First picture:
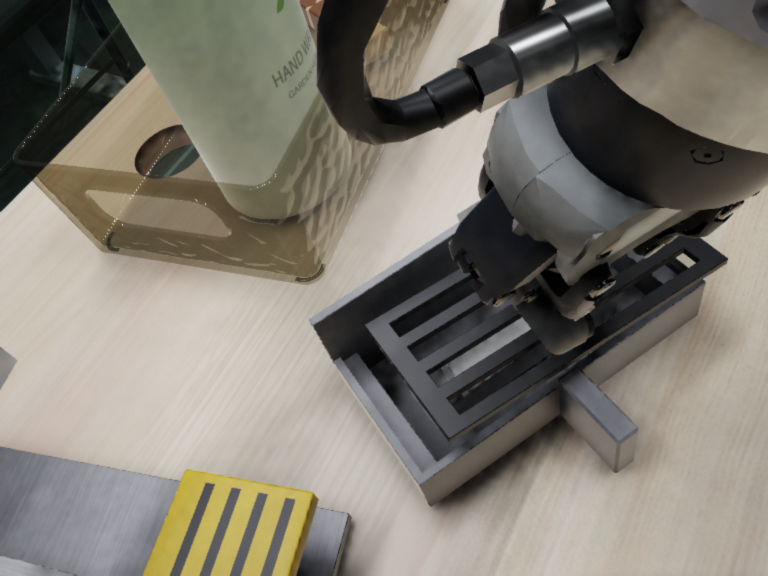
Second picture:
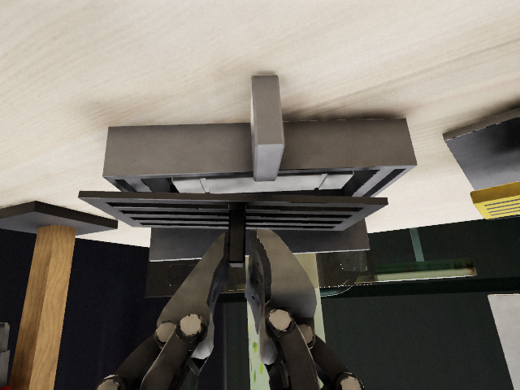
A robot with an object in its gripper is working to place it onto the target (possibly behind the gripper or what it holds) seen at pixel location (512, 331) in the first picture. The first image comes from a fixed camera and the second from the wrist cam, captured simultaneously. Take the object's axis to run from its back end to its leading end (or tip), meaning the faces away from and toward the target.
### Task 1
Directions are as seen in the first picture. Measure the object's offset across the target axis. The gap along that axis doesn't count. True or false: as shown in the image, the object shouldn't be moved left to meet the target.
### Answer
False

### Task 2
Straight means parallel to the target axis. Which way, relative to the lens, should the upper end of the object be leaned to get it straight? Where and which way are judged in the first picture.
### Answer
Toward the lens

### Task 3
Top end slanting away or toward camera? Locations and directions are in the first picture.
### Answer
away

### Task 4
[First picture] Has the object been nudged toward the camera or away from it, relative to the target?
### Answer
Away from it

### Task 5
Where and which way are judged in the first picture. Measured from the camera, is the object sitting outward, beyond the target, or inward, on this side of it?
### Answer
Outward

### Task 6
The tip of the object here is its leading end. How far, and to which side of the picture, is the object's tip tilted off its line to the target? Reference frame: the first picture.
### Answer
3° to the left

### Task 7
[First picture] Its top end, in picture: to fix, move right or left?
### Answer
left

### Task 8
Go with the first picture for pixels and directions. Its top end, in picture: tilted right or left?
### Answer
right
